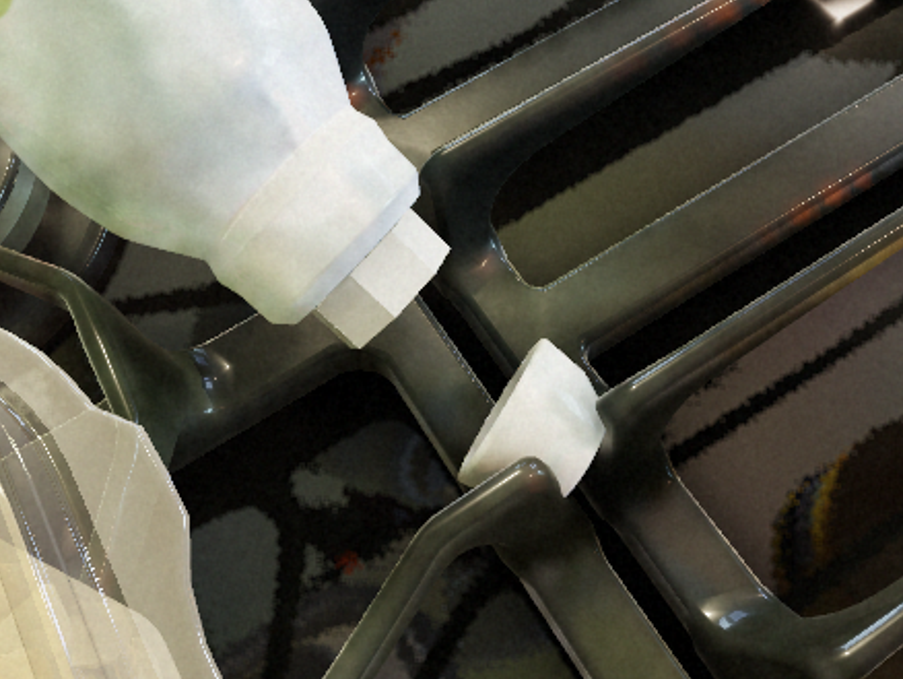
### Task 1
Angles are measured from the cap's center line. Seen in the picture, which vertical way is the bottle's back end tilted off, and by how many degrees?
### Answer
Up, 11.7°
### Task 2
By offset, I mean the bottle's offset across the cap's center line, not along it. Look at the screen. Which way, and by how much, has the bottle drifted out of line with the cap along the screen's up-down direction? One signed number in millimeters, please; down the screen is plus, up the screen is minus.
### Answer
-8 mm
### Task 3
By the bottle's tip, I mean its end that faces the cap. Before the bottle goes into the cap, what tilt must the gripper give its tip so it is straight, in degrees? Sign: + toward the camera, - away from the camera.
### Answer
+15.1°
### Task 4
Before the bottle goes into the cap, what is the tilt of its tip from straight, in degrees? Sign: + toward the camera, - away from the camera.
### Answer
-15.1°
